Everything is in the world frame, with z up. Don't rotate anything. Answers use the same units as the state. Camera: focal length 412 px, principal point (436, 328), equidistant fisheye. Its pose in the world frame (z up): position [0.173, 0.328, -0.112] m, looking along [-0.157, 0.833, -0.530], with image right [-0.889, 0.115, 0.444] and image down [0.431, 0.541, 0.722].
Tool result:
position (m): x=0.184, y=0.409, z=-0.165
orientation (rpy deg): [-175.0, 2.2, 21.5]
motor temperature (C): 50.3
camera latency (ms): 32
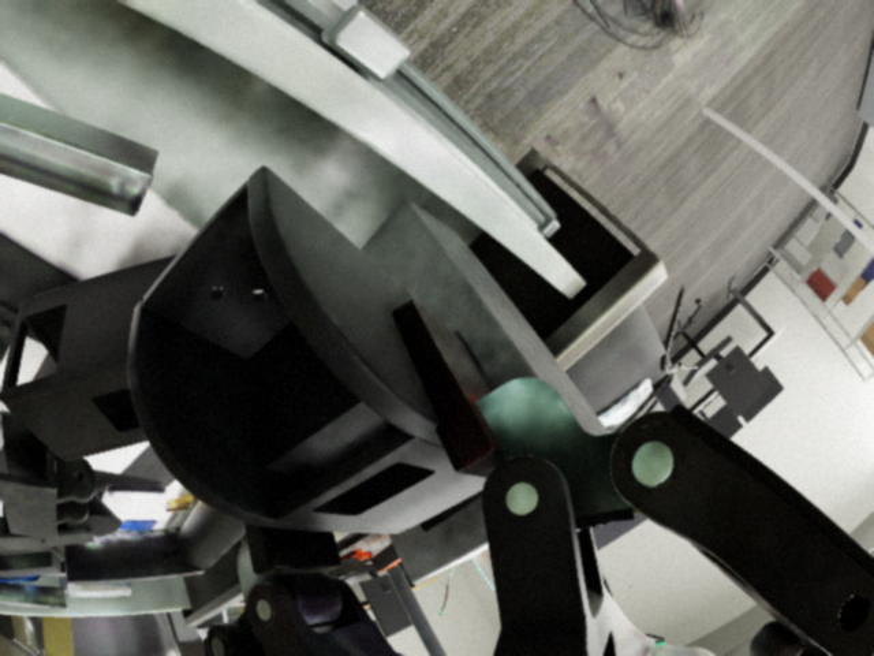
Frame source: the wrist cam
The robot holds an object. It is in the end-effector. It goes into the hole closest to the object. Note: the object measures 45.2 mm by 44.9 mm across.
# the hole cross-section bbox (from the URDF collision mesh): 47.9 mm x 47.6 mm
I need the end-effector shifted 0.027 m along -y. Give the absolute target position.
x=0.184, y=0.382, z=-0.165
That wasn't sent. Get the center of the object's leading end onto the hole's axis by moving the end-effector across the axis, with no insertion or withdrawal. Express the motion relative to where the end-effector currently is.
x=0.000, y=0.000, z=-0.001
